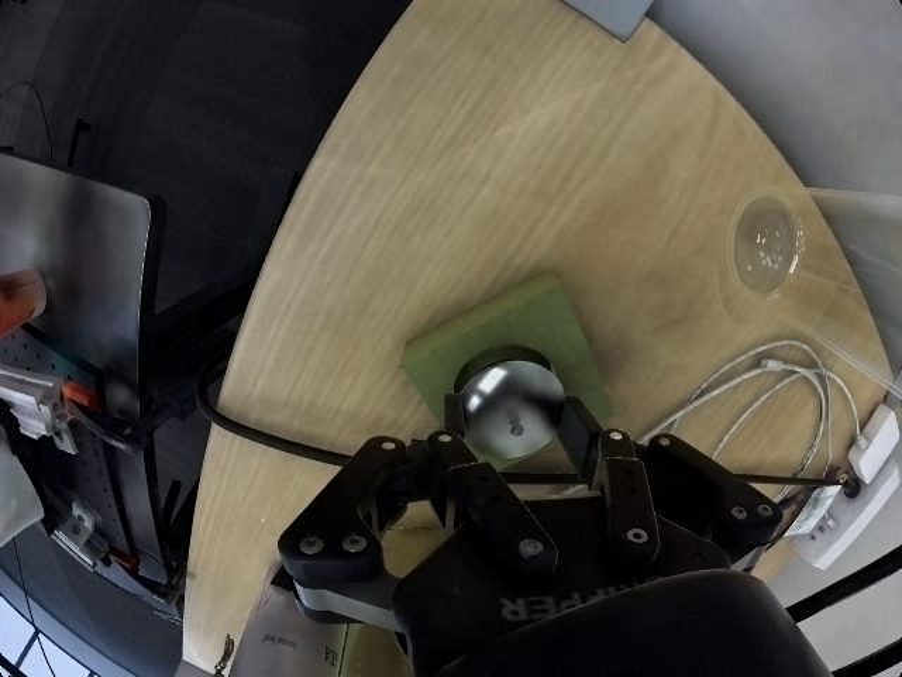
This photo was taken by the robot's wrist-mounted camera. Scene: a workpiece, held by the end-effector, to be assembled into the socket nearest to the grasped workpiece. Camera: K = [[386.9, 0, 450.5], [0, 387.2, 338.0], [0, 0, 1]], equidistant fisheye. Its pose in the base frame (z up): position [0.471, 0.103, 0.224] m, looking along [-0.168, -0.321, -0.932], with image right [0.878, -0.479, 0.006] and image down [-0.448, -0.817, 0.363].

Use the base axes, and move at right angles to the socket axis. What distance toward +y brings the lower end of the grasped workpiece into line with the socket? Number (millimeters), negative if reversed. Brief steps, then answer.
Move to the right ≈ 0.0 mm, along [0.98, -0.20, 0.00]
Move further from the camera ≈ 4.8 mm, along [-0.20, -0.98, 0.00]
y: 0.0 × -0.2 + 4.8 × -0.98 = -4.7 mm
Answer: -4.7
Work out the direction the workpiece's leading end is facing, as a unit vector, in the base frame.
[-0.02, -0.02, -1.00]
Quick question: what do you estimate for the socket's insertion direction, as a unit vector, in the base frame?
[0.00, 0.00, -1.00]
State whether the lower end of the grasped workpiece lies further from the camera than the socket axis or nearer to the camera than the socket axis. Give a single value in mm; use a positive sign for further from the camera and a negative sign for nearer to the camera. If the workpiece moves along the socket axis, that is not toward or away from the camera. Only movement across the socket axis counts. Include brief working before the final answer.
Leading end at (509, 404), socket at (506, 394)
Gap along the axis ≈ 18.3 mm
Pushed straight in, it lands at (504, 386)
Its miss has a component of 8.2 px nearer to the camera
Scale that way ≈ 1.7 px/mm
Offset = 8.2 / 1.7 = 4.8 mm
Answer: -4.8
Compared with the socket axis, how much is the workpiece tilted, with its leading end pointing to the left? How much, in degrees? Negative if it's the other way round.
1
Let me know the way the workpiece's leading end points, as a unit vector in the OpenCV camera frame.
[-0.02, -0.34, 0.94]
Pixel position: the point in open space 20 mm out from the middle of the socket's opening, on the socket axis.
(512, 415)
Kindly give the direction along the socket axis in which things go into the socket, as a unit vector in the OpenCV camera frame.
[-0.01, -0.36, 0.93]
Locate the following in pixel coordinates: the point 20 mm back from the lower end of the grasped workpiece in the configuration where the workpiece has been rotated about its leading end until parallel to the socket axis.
(515, 429)
